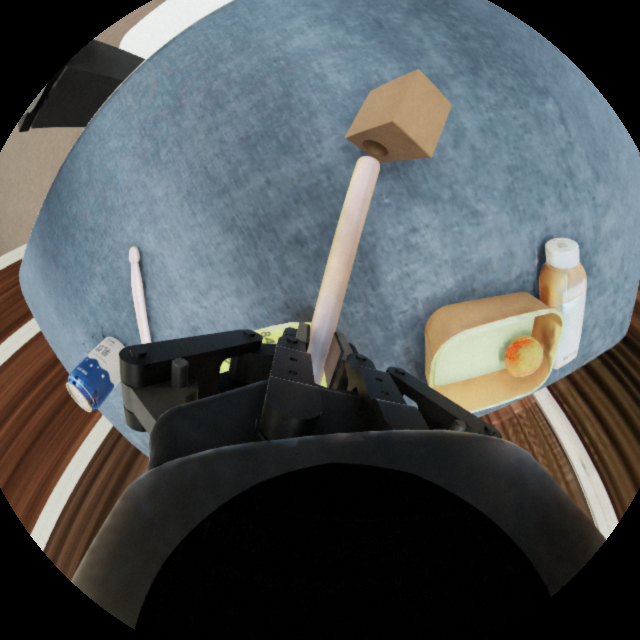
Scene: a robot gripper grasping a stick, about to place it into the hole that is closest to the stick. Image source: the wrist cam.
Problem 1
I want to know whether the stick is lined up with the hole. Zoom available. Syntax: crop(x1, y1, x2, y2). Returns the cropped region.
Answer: crop(280, 120, 410, 250)
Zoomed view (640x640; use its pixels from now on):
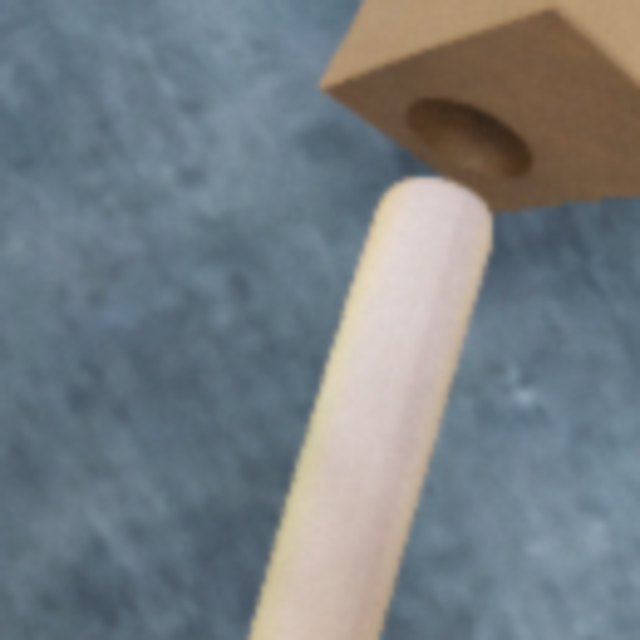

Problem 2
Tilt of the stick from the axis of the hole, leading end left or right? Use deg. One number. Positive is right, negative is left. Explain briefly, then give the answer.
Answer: Leading end at (442, 196)
50 mm back along its center line: (347, 539)
If it were straight, that would be at (288, 526)
The difference has a component of 58.9 px right
At about 8.22 px/mm, that's 58.9 / 8.22 = 7.2 mm
Its rear end leans asin(7.2 / 50) = 8° that way, so its leading end points left
Answer: -8

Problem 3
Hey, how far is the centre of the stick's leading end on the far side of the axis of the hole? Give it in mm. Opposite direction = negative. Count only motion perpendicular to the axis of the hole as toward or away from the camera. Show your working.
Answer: Leading end at (442, 196), hole at (469, 138)
Gap along the axis ≈ 8.2 mm
Pushed straight in, it lands at (465, 149)
Its miss has a component of 11.1 px away from the camera
Scale that way ≈ 3.32 px/mm
Offset = 11.1 / 3.32 = 3.3 mm
Answer: +3.3

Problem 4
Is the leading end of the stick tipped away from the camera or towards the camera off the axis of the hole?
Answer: Away

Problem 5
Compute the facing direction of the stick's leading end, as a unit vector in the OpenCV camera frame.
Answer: [0.27, -0.95, -0.14]

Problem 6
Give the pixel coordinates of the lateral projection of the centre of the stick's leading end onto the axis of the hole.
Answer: (446, 186)
